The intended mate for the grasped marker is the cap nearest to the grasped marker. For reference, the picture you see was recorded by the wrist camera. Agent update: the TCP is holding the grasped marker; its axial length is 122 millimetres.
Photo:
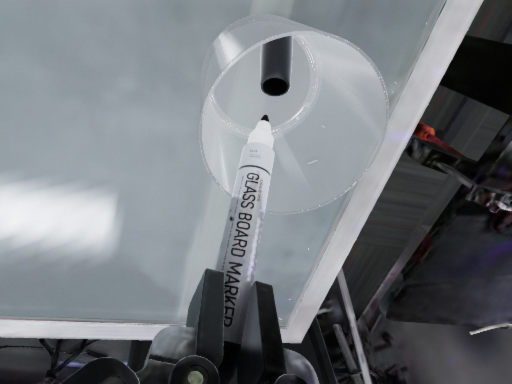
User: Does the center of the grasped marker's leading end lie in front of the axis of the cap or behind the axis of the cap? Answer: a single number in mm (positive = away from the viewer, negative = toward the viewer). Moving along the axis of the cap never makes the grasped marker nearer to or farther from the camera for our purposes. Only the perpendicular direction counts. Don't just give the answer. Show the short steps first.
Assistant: Leading end at (265, 115), cap at (275, 86)
Gap along the axis ≈ 16.7 mm
Pushed straight in, it lands at (267, 89)
Its miss has a component of 3.1 px away from the viewer
Scale that way ≈ 1.27 px/mm
Offset = 3.1 / 1.27 = 2.4 mm
=> +2.4

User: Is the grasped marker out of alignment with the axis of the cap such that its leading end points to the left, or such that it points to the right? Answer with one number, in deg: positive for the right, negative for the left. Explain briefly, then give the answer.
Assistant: Leading end at (265, 115)
50 mm back along its center line: (249, 198)
If it were straight, that would be at (261, 205)
The difference has a component of 11.7 px to the left
At about 2.21 px/mm, that's 11.7 / 2.21 = 5.3 mm
Its rear end leans asin(5.3 / 50) = 6° that way, so its leading end points to the right
=> +6

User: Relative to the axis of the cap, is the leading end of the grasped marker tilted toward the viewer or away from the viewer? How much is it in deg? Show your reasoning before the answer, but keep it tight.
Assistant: If it were straight, the grasped marker would be seen about 54° from end-on
It's seen about 48° from end-on
Its rear end leans 54 - 48 = 6° toward the viewer, so its leading end points away from the viewer
=> Away, 6°
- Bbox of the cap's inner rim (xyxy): [262, 77, 287, 95]
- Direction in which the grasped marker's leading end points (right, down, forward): [0.16, -0.86, 0.49]
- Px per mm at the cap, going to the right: 1.9
